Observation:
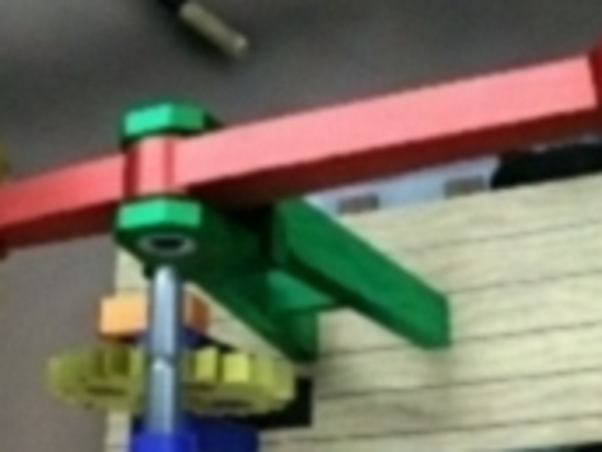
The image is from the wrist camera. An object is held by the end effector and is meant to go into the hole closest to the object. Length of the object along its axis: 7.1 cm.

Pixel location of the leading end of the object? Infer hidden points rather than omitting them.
(167, 270)
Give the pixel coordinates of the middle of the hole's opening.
(167, 244)
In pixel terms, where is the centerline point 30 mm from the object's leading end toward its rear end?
(162, 428)
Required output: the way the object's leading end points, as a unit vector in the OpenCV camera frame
[0.02, -0.94, 0.35]
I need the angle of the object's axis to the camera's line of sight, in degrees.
74 degrees
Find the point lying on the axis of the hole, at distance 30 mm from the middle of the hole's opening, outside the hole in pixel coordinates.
(161, 391)
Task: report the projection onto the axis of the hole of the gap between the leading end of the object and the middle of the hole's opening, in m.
0.0083 m
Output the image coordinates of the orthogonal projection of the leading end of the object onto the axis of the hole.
(165, 283)
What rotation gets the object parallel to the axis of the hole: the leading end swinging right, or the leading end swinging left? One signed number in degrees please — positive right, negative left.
1
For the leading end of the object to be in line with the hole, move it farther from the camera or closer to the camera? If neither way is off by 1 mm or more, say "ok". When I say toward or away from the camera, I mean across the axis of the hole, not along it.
farther
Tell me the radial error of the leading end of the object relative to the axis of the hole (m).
0.0085 m
